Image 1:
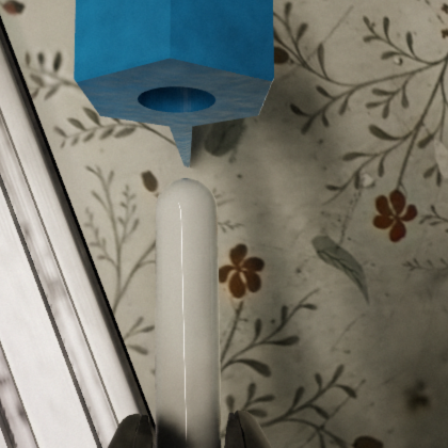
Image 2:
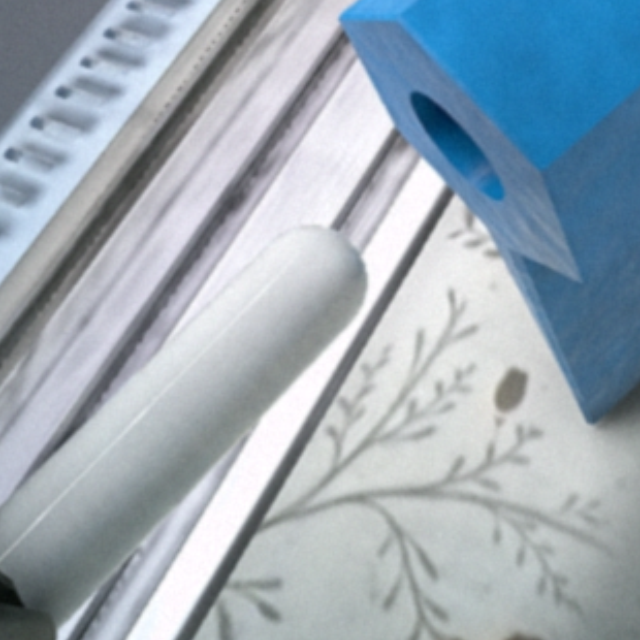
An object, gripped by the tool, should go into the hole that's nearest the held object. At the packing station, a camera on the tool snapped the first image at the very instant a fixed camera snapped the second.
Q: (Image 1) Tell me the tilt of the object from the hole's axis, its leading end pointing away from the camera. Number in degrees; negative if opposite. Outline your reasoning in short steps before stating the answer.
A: Leading end at (186, 178)
50 mm back along its center line: (187, 406)
If it were straight, that would be at (186, 419)
The difference has a component of 10.6 px away from the camera
At about 1.59 px/mm, that's 10.6 / 1.59 = 6.7 mm
Its tail end leans asin(6.7 / 50) = 8° that way, so its leading end points toward the camera
Final answer: -8
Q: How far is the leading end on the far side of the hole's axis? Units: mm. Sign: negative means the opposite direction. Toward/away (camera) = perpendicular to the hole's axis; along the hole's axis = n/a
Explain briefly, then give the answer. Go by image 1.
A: Image 1: leading end at (186, 178), hole at (176, 100)
Image 2: leading end at (351, 241), hole at (456, 146)
Let g be the gap along the axis, d the offset away from image 1's camera, and s the offset to the right in image 1
s ≈ 2.1 mm
In image 1 it looks 16.0 mm out along the axis: 0.95 g + 0.32 d = 16.0
In image 2 it looks 0.6 mm across the axis (down is positive): 0.62 d + 0.79 s = 0.6
Solving: g = 17.4 mm, d = -1.7 mm
Final answer: -1.7
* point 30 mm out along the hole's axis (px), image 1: (176, 236)
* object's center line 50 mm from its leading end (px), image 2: (35, 560)
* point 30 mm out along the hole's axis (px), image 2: (264, 308)
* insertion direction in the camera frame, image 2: [0.76, -0.62, 0.19]
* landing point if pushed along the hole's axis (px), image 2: (463, 146)
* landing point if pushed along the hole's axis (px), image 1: (186, 98)
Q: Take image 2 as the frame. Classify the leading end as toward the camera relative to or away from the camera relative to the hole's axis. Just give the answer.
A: toward
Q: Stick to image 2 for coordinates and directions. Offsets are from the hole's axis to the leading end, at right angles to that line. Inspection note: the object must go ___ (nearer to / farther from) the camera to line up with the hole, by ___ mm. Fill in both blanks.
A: Farther from, 2.6 mm
